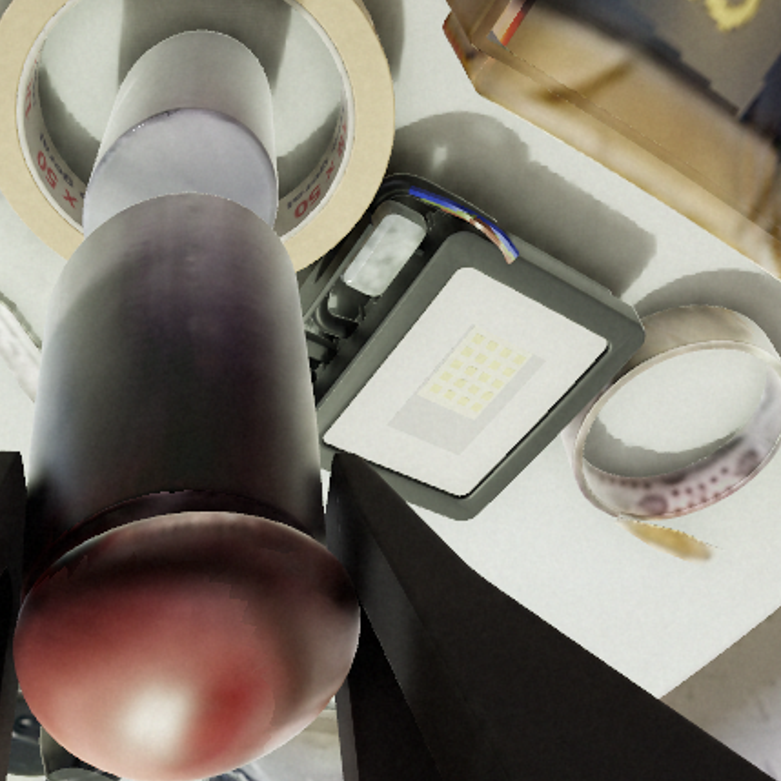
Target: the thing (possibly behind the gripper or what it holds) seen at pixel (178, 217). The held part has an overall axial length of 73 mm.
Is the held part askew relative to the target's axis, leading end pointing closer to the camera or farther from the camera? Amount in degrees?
farther, 4°
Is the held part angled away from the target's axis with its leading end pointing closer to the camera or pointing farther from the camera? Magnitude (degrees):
farther, 4°
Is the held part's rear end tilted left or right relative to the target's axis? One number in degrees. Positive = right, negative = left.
4
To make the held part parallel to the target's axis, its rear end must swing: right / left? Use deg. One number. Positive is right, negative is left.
-4
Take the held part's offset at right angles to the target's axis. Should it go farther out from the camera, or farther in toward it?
Farther out from the camera, 7 mm.
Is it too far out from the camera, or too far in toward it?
Too far in toward the camera, 7 mm.
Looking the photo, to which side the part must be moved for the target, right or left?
Left
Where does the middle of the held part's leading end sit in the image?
(170, 328)
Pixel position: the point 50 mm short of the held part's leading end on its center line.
(170, 563)
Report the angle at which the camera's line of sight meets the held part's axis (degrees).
34°
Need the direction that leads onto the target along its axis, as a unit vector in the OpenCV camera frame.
[0.07, -0.60, 0.79]
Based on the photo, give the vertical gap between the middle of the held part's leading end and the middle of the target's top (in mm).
46 mm
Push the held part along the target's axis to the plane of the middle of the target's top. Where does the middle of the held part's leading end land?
(186, 190)
